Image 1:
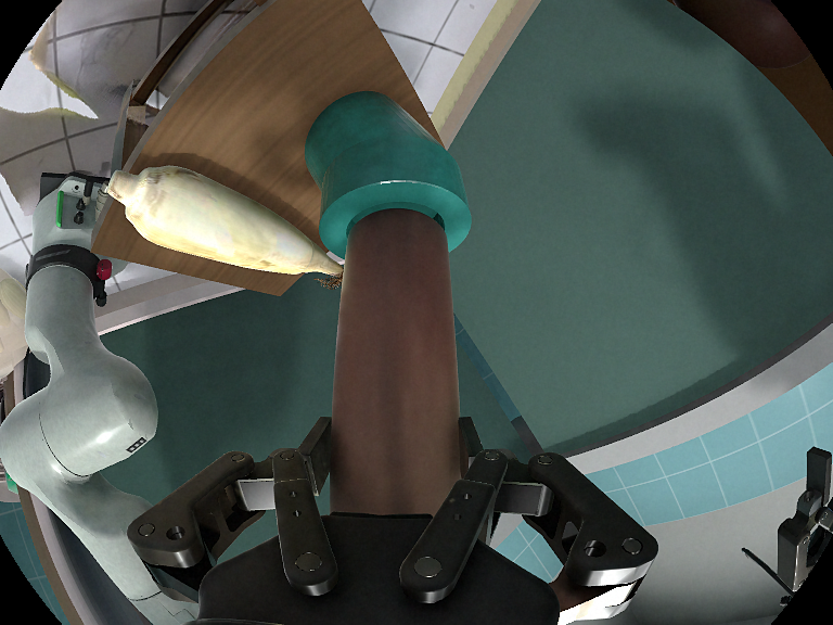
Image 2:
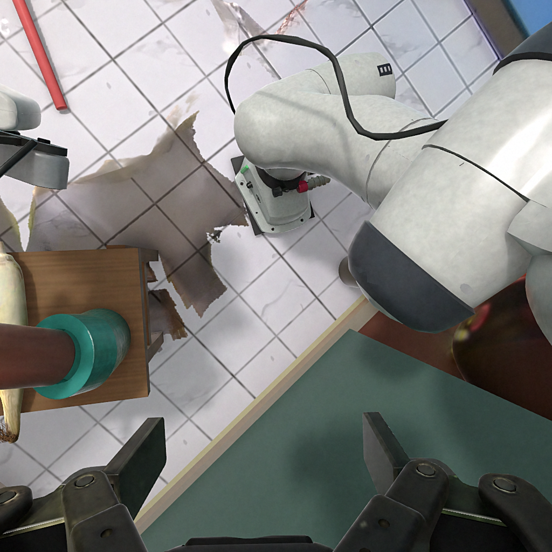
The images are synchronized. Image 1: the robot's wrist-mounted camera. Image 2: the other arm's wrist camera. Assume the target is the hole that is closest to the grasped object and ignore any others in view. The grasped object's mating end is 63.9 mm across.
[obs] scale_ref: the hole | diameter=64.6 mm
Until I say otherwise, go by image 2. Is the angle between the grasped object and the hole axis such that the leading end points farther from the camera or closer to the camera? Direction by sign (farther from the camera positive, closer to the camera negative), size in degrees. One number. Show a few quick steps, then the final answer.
If it were straight, the grasped object would be seen about 46° from end-on
It's seen about 47° from end-on
Its tail end leans 47 - 46 = 1° farther from the camera, so its leading end points closer to the camera
Final answer: -1
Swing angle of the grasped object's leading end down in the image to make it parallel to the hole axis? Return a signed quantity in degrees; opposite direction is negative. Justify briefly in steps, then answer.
Leading end at (53, 357)
30 mm back along its center line: (29, 356)
If it were straight, that would be at (29, 360)
The difference has a component of 3.9 px up in the image
At about 0.94 px/mm, that's 3.9 / 0.94 = 4.1 mm
Its tail end leans asin(4.1 / 30) = 8° that way, so its leading end points down in the image
Final answer: -8
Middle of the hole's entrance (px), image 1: (395, 232)
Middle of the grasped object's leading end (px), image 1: (397, 240)
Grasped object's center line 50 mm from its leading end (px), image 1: (396, 309)
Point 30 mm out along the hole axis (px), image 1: (399, 273)
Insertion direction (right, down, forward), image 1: [-0.09, -0.94, 0.33]
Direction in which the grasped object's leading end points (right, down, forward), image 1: [-0.02, -0.90, 0.44]
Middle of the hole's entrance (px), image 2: (57, 356)
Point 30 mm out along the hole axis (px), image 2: (34, 359)
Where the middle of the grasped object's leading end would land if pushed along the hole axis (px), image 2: (57, 356)
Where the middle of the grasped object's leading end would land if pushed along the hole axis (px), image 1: (396, 233)
